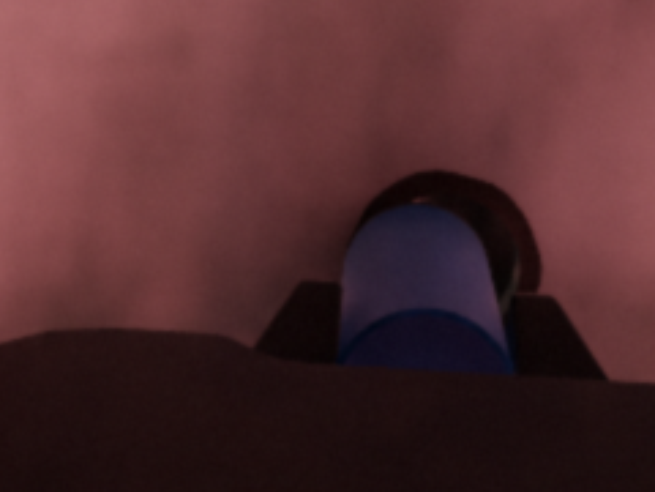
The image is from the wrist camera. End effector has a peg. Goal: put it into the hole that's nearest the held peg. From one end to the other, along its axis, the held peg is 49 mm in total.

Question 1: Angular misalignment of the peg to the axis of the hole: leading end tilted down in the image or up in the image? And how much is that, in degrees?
1° up
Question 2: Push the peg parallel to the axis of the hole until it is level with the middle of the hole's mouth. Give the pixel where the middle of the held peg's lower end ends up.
(415, 270)
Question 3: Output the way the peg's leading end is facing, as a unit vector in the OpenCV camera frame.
[-0.05, -0.09, 1.00]
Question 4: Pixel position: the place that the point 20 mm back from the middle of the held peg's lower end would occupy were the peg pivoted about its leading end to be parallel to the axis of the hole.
(418, 313)
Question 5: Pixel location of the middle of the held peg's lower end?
(415, 272)
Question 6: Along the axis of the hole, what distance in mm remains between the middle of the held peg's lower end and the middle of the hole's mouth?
Can't tell exactly from nearly end-on: about 0 to 14 mm. A side view would help.
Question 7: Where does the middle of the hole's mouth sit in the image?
(443, 270)
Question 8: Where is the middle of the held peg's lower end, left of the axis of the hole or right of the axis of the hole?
Left
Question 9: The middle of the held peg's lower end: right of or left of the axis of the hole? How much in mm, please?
3.1 mm left
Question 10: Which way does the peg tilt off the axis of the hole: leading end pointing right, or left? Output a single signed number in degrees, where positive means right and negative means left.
0
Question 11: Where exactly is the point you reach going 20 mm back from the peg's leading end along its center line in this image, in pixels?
(418, 316)
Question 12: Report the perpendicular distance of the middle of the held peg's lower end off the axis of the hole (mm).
3.1
